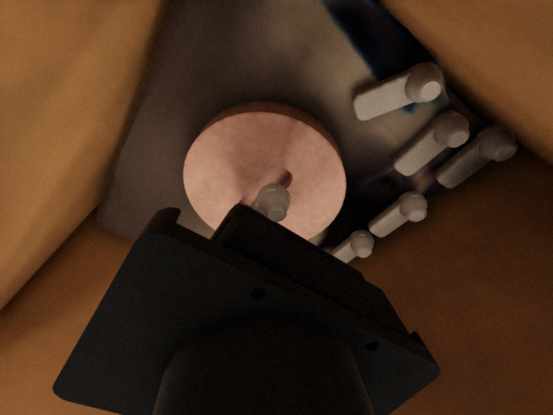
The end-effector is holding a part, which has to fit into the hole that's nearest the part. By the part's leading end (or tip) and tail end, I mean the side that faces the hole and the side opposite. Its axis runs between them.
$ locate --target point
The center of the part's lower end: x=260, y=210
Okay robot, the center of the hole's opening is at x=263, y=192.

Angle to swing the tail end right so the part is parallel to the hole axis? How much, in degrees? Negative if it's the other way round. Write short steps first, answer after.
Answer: Leading end at x=260, y=210
10 mm back along its center line: x=261, y=221
If it were straight, that would be at x=258, y=221
The difference has a component of 2.9 px right
At about 1.66 px/mm, that's 2.9 / 1.66 = 1.7 mm
Its tail end leans asin(1.7 / 10) = 10° that way, so its leading end points left
Answer: -10

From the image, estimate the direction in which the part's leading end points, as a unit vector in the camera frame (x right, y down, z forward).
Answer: [-0.11, -0.64, 0.76]

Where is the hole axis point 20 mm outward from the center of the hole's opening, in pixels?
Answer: x=260, y=211

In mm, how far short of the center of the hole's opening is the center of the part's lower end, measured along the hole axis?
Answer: 19.2 mm

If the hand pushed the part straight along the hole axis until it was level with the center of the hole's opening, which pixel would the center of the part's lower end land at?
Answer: x=263, y=192
